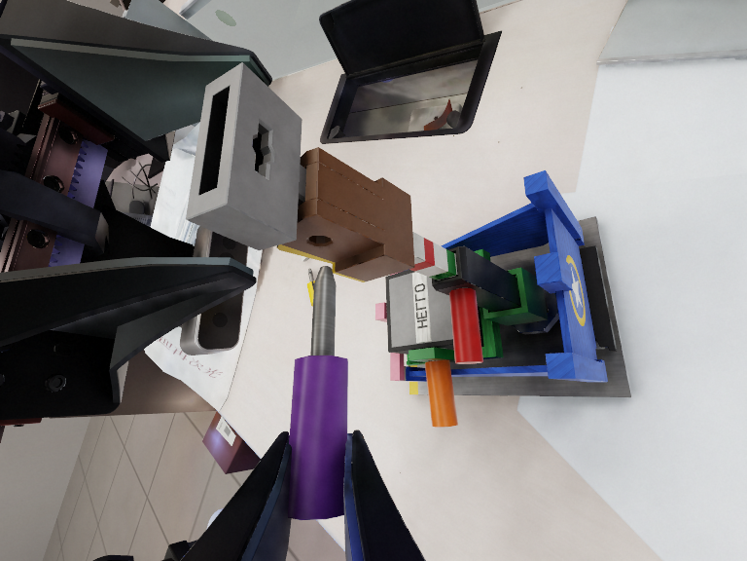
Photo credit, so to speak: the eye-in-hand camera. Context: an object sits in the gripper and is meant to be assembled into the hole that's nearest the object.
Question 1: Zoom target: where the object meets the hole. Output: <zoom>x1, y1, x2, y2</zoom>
<zoom>230, 210, 410, 390</zoom>
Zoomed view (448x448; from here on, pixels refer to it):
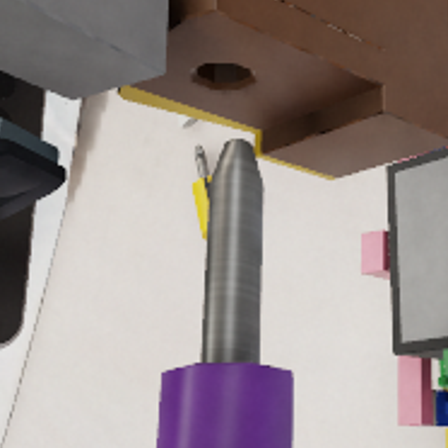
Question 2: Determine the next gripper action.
Swing the object's rear end 5.9 degrees further from the camera, pivoting on its leading end. Shift the object 2.2 mm to the left and 4.1 mm further from the camera. Then slide it straight in.
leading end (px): (238, 143)
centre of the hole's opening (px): (223, 76)
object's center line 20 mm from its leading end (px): (232, 292)
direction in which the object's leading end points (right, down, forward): [-0.02, -0.92, 0.40]
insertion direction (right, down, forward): [-0.02, -0.95, 0.30]
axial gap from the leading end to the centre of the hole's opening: 11.2 mm
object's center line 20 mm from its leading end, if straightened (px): (235, 296)
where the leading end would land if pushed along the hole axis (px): (239, 64)
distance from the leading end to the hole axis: 4.7 mm
